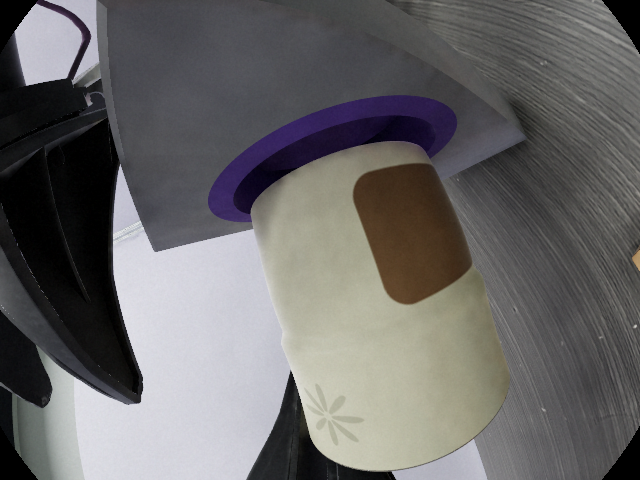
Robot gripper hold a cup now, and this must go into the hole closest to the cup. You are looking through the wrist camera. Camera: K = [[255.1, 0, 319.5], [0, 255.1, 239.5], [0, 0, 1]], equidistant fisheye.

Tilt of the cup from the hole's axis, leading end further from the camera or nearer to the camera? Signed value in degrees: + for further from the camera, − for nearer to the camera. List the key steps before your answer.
If it were straight, the cup would be seen about 74° from end-on
It's seen about 74° from end-on
Its back end leans 74 - 74 = 0°
Answer: 0
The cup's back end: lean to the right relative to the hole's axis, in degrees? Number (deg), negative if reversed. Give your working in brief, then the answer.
Leading end at x=339, y=182
50 mm back along its center line: x=383, y=318
If it were straight, that would be at x=385, y=317
The difference has a component of 2.0 px to the left
At about 2.86 px/mm, that's 2.0 / 2.86 = 0.7 mm
Its back end leans asin(0.7 / 50) = 1° that way, so its leading end points to the right
Answer: -1
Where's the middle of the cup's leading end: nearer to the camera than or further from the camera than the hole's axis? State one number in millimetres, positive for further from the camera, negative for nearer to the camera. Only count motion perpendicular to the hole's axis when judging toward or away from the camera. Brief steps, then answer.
Leading end at x=339, y=182, hole at x=338, y=176
Gap along the axis ≈ 1.0 mm
Pushed straight in, it lands at x=338, y=180
Its miss has a component of 3.5 px further from the camera
Scale that way ≈ 0.82 px/mm
Offset = 3.5 / 0.82 = 4.3 mm
Answer: 4.3
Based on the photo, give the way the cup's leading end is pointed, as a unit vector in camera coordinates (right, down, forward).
[-0.31, -0.95, 0.09]
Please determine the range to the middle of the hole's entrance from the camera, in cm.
8.7 cm
